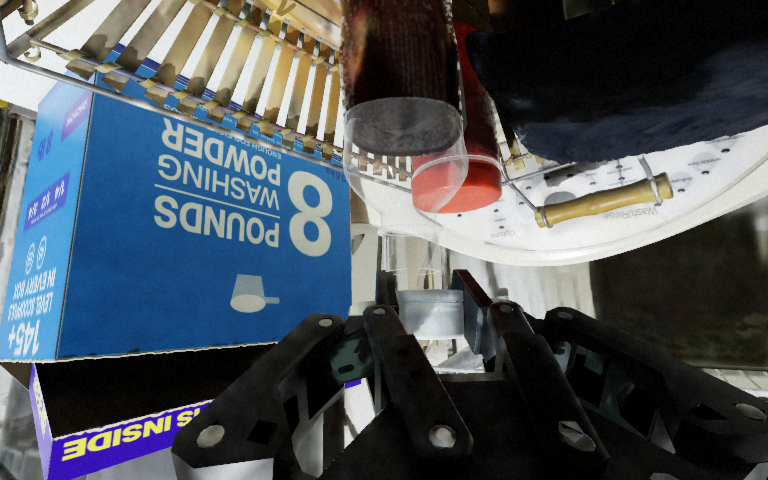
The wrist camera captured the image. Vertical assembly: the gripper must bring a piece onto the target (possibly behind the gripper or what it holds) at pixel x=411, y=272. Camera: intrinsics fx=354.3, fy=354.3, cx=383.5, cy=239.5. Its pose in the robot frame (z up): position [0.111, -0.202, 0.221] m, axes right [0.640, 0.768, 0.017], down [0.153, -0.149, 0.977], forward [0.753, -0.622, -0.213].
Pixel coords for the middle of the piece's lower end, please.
(426, 291)
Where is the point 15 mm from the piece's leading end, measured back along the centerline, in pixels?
(427, 326)
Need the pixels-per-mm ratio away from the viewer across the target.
0.3
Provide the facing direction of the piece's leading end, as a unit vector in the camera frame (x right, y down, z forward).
[-0.01, -0.98, 0.20]
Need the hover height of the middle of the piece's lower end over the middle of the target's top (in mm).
10 mm
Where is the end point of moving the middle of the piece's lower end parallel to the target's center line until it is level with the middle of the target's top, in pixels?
(425, 269)
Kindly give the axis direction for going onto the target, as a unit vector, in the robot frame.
[0.00, 0.00, -1.00]
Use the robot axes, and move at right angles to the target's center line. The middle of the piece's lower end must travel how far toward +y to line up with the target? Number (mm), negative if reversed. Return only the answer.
-10
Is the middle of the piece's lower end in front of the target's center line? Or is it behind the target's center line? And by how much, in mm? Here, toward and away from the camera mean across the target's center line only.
Hard to tell from this view: somewhere between 11 mm in front and 5 mm behind. I'd look again from closer, or from another side.
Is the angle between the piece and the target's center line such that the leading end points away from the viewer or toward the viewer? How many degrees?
toward, 0.7°
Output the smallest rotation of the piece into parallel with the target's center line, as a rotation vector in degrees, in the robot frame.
[-1, 0, 0]
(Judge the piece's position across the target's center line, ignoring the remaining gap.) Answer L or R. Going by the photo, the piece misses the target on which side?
R
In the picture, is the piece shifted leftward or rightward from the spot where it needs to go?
It's shifted rightward.
